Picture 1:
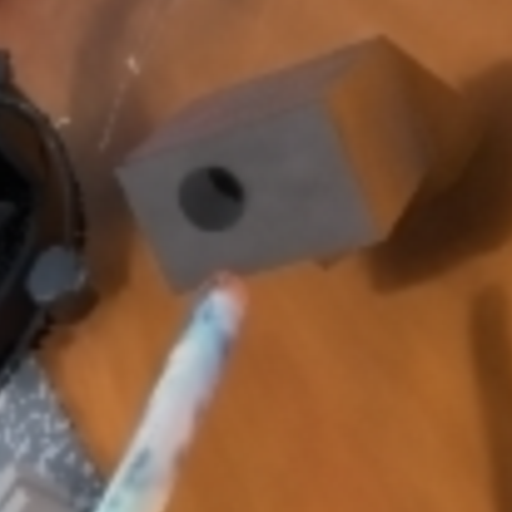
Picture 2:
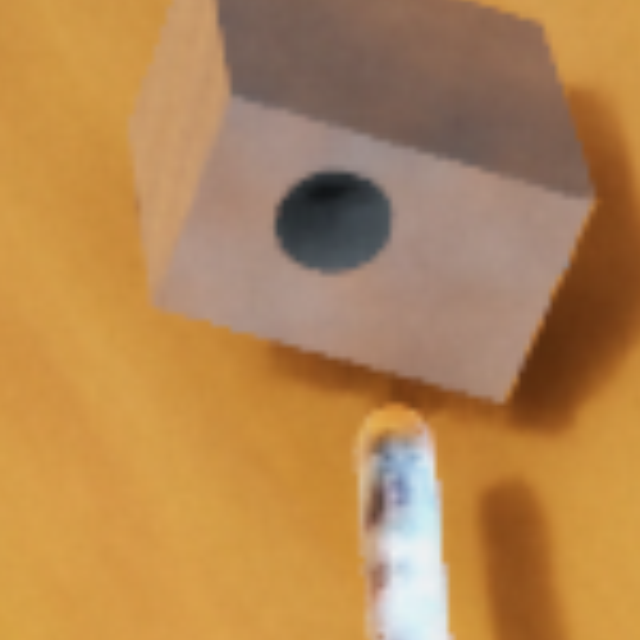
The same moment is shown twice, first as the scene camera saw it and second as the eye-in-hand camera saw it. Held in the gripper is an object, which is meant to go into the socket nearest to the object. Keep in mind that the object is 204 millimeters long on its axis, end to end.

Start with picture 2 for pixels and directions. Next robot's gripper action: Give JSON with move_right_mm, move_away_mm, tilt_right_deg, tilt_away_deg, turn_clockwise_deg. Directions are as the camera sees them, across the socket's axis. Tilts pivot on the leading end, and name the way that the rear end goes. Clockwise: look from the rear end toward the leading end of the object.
{"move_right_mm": -1.4, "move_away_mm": -9.5, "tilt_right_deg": 3, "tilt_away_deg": -13, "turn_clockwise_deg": 0}
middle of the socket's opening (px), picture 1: (211, 199)
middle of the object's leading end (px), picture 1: (226, 288)
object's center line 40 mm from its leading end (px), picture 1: (160, 493)
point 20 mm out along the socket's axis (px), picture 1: (160, 253)
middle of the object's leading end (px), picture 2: (391, 425)
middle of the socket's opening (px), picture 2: (333, 222)
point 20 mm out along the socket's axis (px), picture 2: (357, 342)
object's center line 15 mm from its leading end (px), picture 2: (409, 555)
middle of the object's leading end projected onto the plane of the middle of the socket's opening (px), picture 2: (368, 313)
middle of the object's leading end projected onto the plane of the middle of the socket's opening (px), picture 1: (269, 235)
